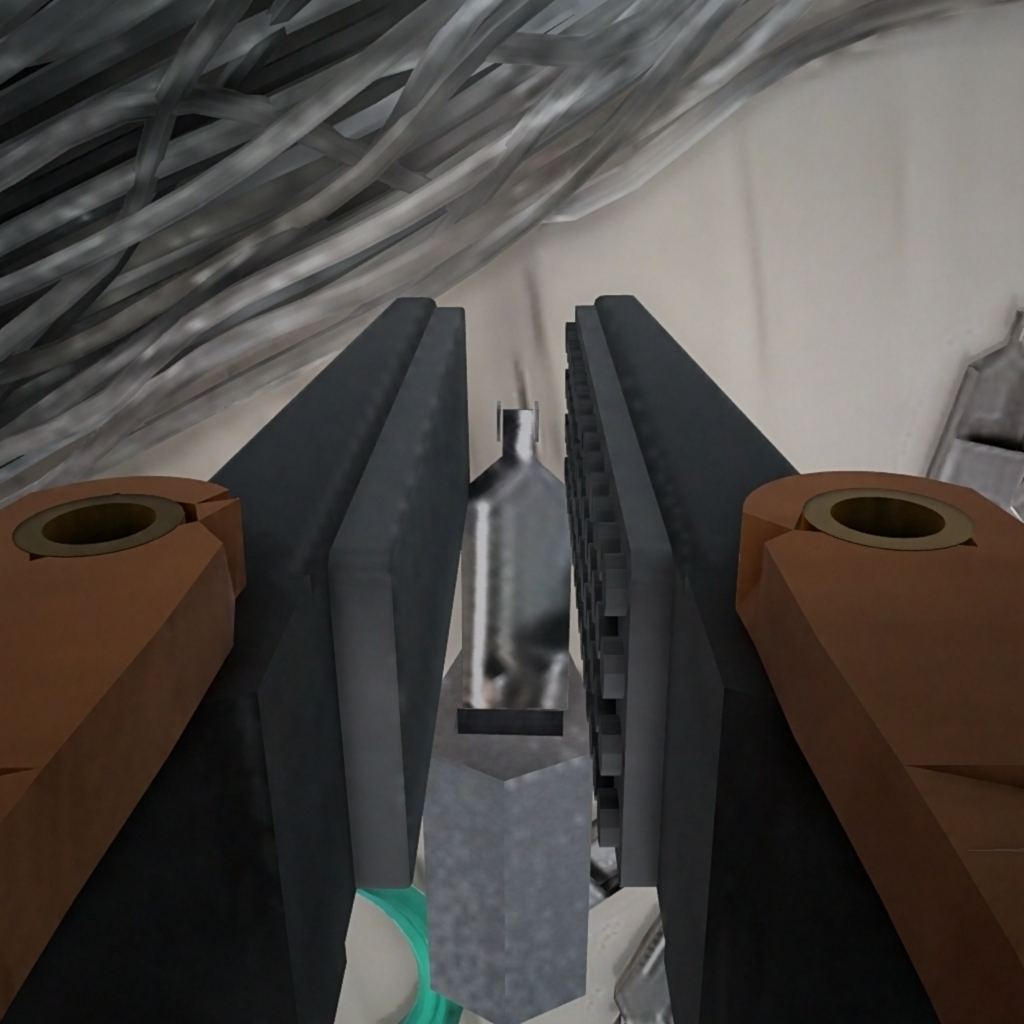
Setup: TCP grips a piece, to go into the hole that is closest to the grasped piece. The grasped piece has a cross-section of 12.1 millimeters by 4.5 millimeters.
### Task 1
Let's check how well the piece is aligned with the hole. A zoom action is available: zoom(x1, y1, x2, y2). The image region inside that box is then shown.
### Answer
zoom(280, 420, 770, 910)
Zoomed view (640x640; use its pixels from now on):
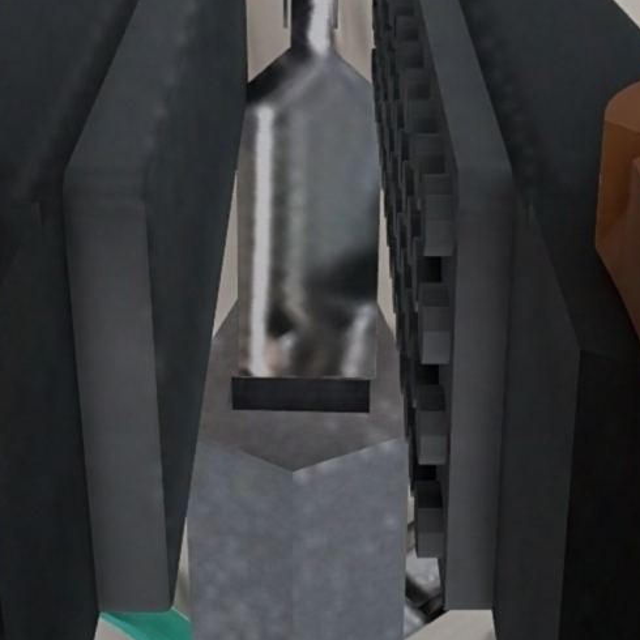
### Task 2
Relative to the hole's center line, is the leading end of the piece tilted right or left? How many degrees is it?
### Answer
Left, 1°
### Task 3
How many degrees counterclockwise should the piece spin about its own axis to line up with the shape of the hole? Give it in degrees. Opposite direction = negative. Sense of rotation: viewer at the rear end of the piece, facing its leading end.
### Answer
-3
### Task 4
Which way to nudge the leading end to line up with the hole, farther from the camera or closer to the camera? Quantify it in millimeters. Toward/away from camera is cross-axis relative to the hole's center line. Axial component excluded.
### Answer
Closer, 0.5 mm
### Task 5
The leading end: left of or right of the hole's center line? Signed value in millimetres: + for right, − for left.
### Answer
0.7
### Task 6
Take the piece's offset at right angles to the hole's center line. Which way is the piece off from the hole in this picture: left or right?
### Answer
right
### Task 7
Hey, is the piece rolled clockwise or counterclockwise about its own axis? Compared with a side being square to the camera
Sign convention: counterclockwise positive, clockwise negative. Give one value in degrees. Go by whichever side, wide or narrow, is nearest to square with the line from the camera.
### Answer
1
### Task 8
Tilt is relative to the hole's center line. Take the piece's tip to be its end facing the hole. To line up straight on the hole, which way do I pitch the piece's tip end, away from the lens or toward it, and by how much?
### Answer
Away from the lens, 4°
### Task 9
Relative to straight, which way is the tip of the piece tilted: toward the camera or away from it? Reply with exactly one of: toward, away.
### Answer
toward
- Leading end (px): (306, 365)
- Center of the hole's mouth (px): (299, 394)
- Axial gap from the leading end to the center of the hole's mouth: 2.8 mm
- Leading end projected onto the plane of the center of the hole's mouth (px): (306, 391)
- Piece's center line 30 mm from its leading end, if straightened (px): (306, 48)
